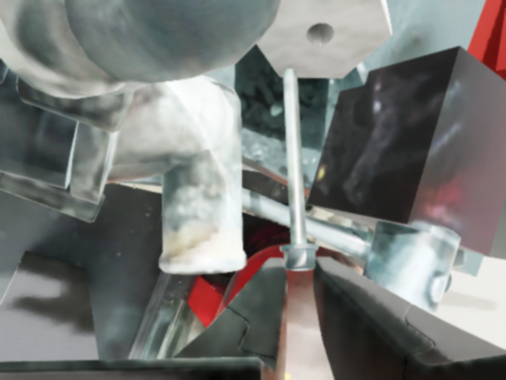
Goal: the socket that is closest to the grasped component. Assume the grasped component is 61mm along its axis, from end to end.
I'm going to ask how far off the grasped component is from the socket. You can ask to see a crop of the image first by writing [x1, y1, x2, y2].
[230, 0, 410, 180]
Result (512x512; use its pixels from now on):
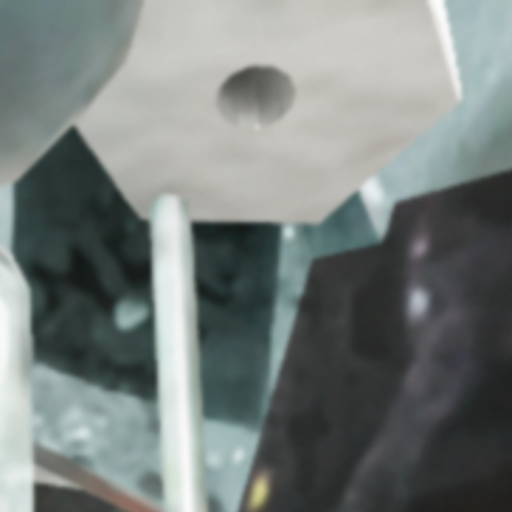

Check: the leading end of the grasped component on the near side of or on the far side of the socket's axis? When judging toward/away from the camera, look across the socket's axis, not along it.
Far side

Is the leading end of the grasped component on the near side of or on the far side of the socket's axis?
Far side

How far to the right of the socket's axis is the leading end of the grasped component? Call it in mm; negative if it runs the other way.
-9.9

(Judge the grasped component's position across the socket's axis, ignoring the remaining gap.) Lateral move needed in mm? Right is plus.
9.9 mm

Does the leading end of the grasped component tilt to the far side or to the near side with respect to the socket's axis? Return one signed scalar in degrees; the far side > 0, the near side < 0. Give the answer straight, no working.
-10

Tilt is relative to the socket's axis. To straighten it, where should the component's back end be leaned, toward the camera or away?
It should be leaned toward the camera.

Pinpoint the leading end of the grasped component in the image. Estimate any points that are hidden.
(169, 203)

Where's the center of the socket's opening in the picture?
(255, 97)

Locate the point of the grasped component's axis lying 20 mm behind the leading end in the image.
(178, 370)

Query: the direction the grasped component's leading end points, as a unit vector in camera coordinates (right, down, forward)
[-0.02, -0.96, 0.28]

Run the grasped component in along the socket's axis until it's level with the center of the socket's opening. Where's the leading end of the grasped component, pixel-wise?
(167, 131)

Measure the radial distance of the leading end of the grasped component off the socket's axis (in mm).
10.5
